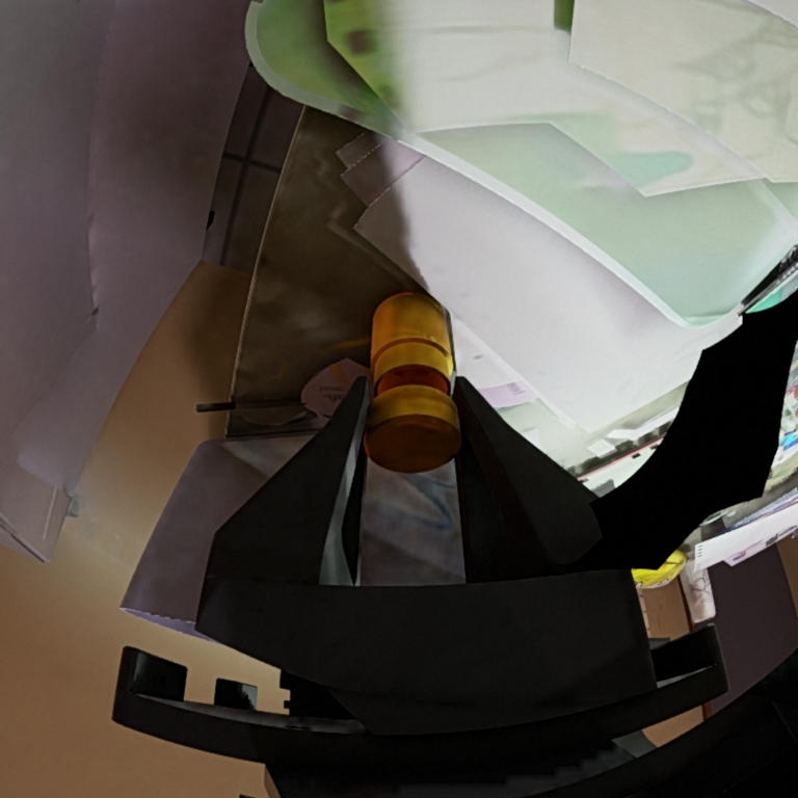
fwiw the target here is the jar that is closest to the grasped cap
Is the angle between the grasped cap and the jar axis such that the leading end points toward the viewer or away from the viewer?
away

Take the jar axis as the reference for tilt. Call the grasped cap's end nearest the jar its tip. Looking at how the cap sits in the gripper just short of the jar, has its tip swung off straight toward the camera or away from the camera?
Its tip has swung 4° away from the camera.

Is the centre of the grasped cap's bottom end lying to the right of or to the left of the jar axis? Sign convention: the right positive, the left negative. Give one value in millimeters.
-0.7

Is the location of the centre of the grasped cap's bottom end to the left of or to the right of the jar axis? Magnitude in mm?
left, 0.7 mm

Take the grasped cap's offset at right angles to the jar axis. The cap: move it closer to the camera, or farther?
Closer
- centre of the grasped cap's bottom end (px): (411, 418)
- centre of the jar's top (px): (412, 391)
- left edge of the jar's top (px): (373, 393)
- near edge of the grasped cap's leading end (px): (410, 385)
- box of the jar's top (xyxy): [374, 364, 451, 415]
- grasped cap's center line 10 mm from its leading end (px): (412, 444)
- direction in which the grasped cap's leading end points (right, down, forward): [-0.02, -0.71, 0.70]
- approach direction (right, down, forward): [-0.01, -0.76, 0.65]
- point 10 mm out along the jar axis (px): (413, 416)
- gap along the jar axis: 8.8 mm
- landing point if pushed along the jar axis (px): (410, 397)
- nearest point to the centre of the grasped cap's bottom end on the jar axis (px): (413, 413)
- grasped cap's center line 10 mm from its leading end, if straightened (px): (412, 445)
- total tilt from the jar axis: 4 deg
